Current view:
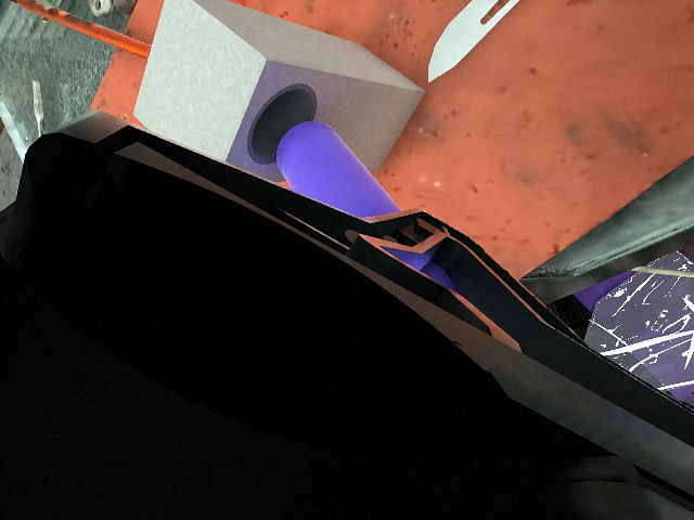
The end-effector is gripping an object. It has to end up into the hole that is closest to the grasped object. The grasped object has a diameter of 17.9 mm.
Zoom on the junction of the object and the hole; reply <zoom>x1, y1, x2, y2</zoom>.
<zoom>230, 0, 450, 220</zoom>
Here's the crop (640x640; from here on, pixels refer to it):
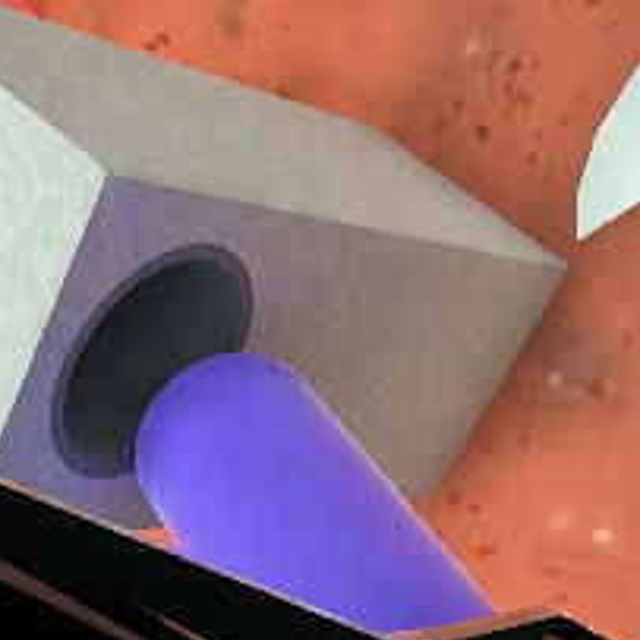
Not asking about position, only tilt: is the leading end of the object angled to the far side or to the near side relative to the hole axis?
Far side
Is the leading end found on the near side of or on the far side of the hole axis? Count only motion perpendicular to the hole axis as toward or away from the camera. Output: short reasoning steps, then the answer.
Leading end at [223, 436], hole at [155, 366]
Gap along the axis ≈ 3.3 mm
Pushed straight in, it lands at [198, 416]
Its miss has a component of 64.4 px to the far side
Scale that way ≈ 6.03 px/mm
Offset = 64.4 / 6.03 = 10.7 mm
So: Far side
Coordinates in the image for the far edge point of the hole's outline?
[203, 406]
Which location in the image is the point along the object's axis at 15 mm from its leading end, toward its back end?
[287, 524]
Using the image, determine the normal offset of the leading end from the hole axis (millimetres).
10.7 mm
